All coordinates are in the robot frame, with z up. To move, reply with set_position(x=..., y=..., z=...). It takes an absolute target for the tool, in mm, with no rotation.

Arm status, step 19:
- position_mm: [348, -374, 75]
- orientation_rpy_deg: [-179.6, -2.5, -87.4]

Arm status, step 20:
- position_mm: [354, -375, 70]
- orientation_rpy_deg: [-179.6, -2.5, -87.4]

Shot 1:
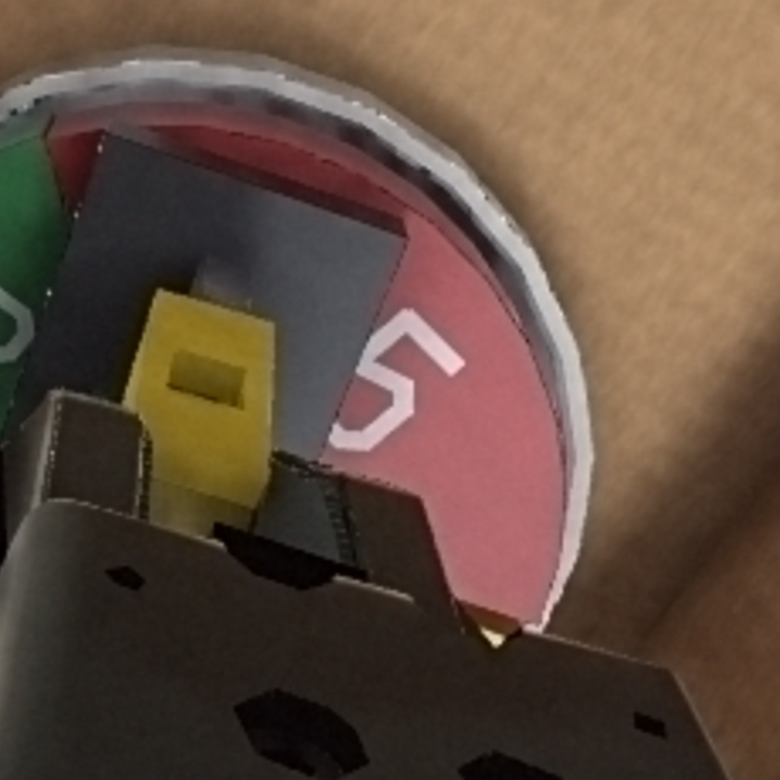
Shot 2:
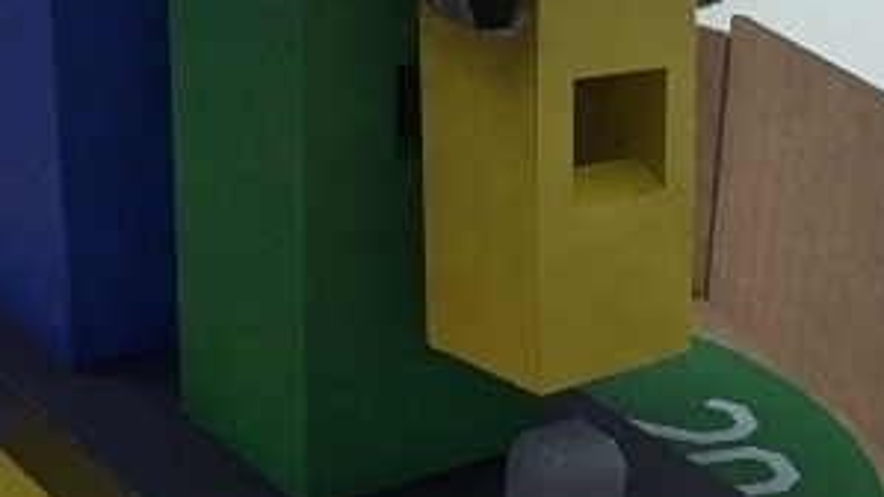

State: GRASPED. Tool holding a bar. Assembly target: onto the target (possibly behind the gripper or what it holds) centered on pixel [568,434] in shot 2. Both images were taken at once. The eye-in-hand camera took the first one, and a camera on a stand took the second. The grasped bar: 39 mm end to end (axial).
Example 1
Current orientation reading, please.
[-179.6, -2.5, -87.4]

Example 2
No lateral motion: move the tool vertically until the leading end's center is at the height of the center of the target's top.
set_position(x=354, y=-375, z=64)
